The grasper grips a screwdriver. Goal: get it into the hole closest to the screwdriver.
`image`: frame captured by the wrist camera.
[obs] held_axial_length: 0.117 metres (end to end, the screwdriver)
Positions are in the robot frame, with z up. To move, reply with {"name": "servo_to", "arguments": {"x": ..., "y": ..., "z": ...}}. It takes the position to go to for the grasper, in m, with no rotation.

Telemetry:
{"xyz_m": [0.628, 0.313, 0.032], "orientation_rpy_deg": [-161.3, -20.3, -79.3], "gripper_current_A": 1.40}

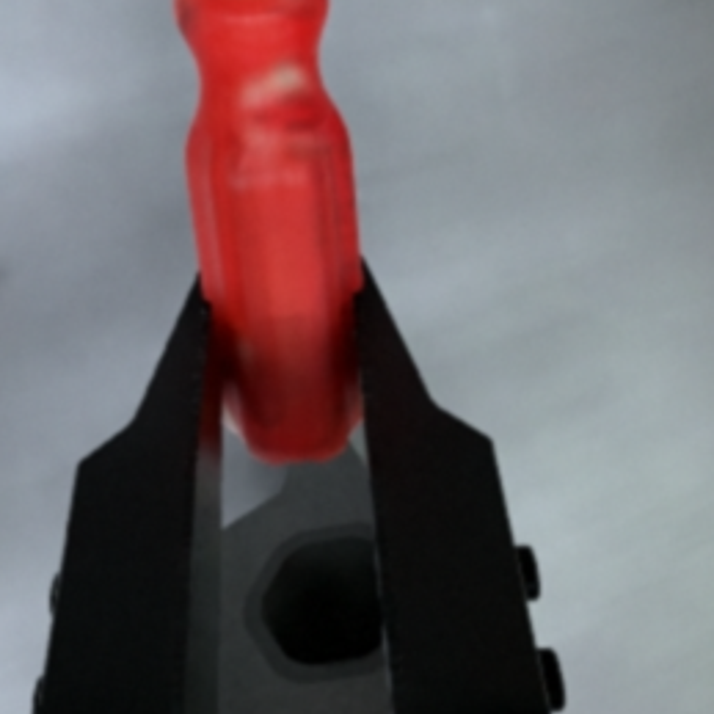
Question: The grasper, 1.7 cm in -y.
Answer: {"name": "servo_to", "arguments": {"x": 0.628, "y": 0.296, "z": 0.032}}
